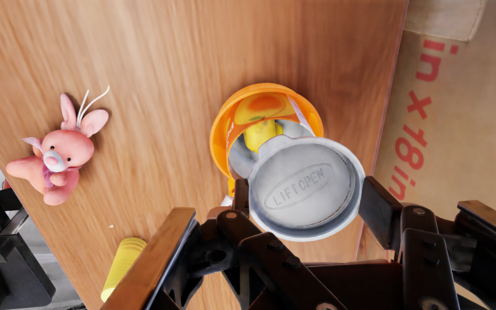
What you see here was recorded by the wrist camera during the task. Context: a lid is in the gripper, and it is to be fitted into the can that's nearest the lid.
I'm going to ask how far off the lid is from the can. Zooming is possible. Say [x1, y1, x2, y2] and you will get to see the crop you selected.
[200, 10, 430, 240]
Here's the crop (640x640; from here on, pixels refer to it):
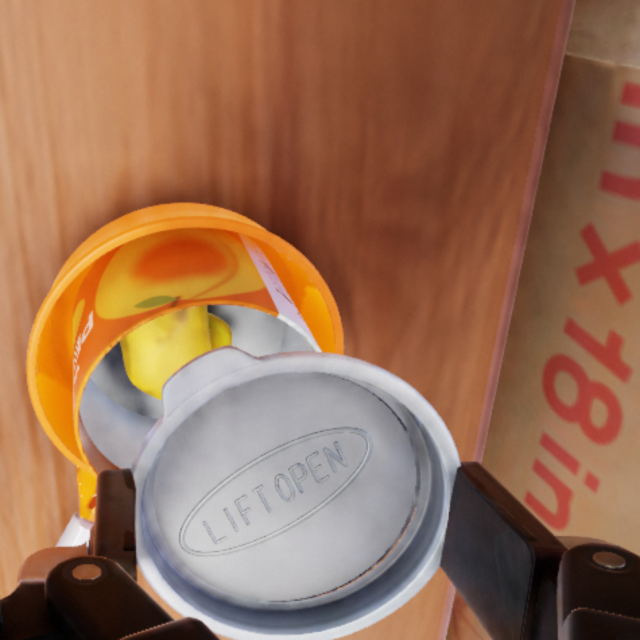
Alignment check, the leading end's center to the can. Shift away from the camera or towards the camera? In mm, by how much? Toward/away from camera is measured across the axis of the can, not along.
away, 0.7 mm
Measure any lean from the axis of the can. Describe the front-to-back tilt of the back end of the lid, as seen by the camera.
Leaning toward the camera
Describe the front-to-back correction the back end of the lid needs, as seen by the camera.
Leaning away from the camera
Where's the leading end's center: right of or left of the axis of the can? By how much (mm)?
right, 12.0 mm
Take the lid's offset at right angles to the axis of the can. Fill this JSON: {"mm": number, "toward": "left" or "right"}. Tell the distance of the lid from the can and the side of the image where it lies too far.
{"mm": 12.0, "toward": "right"}
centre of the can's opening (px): (205, 418)
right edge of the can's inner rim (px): (328, 379)
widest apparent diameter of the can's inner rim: 254 px
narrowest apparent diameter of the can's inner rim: 207 px
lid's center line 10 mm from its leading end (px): (293, 515)
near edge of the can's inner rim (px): (168, 310)
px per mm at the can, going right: 4.1
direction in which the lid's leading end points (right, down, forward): [-0.01, -0.40, 0.92]
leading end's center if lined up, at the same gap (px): (229, 509)
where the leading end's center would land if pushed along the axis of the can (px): (251, 401)
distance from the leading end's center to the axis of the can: 12.0 mm
